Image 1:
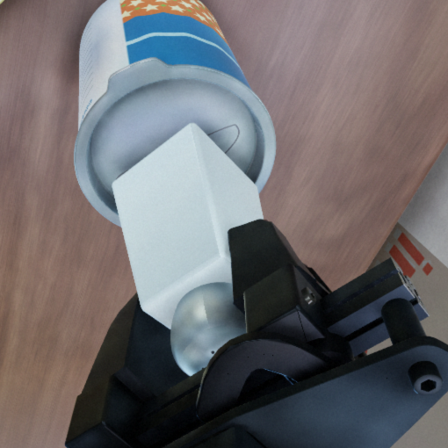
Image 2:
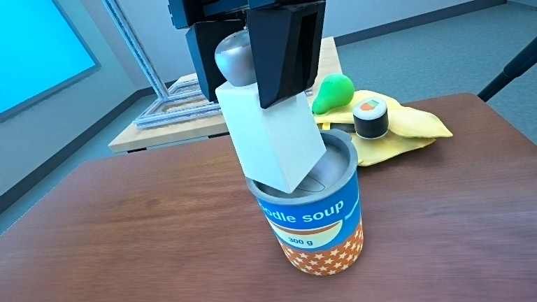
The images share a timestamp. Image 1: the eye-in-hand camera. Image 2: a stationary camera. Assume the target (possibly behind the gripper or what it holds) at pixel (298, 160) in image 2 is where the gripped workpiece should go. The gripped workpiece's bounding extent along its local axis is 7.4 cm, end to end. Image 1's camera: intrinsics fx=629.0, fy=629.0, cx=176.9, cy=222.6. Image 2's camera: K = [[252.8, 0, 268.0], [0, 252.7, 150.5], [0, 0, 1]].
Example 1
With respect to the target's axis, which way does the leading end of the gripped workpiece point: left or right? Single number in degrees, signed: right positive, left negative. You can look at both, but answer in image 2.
1

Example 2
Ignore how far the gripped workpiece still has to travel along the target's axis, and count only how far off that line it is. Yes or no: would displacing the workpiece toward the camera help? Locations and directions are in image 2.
No

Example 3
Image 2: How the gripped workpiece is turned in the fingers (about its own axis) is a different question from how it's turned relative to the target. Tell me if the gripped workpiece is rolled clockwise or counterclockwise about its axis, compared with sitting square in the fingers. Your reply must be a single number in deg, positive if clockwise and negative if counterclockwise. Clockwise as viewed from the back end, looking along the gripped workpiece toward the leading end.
0

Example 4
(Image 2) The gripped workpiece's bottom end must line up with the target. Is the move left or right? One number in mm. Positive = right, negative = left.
8

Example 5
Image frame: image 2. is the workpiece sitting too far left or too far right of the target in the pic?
too far left

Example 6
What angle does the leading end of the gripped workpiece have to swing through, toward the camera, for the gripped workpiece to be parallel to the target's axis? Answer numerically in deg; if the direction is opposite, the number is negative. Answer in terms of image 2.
1

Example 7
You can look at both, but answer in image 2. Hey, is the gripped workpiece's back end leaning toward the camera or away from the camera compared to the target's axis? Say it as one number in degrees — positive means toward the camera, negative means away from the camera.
1
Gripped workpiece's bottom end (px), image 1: [185, 184]
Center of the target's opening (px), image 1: [176, 160]
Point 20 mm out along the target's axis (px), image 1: [184, 197]
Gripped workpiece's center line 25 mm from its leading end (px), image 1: [196, 234]
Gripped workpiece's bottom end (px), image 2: [285, 164]
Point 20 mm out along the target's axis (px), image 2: [290, 132]
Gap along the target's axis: 2 mm
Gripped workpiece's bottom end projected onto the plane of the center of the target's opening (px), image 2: [286, 167]
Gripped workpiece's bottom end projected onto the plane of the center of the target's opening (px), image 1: [184, 180]

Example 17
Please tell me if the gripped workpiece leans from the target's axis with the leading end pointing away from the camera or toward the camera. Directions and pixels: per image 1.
Toward

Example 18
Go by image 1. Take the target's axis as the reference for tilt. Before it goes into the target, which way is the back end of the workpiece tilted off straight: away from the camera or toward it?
The back end is tilted 2° away from the camera.
